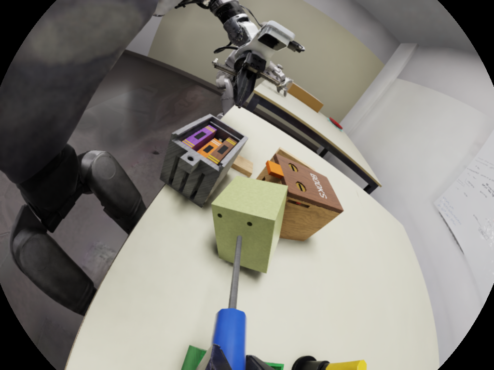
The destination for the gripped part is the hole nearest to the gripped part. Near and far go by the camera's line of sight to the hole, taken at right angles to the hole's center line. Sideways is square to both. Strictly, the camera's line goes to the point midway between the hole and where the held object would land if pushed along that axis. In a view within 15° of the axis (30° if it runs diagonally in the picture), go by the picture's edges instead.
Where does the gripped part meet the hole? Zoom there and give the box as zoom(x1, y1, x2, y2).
zoom(200, 190, 300, 290)
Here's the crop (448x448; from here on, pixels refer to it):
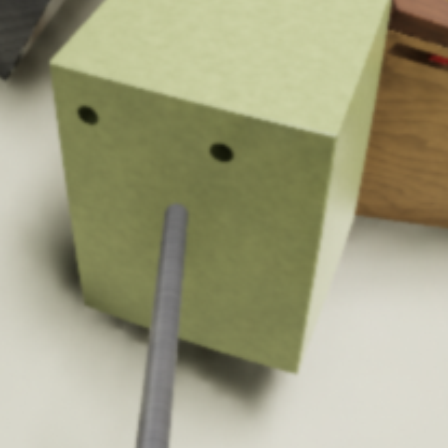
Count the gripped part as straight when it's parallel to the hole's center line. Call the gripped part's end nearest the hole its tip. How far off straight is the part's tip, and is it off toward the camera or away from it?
20.0°, away from the camera
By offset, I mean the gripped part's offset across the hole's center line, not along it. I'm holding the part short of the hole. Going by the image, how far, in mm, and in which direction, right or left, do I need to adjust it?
2 mm, right
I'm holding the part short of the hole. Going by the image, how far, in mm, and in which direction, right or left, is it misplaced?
2 mm, left
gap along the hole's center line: 16 mm
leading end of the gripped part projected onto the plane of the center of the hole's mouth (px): (207, 155)
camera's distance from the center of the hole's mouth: 16.6 cm
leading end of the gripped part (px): (177, 208)
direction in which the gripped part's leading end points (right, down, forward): [0.02, -0.30, 0.95]
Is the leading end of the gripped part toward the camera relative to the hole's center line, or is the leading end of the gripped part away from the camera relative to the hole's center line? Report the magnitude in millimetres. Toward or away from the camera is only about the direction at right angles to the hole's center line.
away, 3 mm
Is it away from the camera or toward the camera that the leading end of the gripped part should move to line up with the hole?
toward
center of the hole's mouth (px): (221, 152)
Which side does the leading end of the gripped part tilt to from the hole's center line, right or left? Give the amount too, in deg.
left, 13.1°
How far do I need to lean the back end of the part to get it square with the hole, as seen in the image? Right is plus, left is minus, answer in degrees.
-13.1°
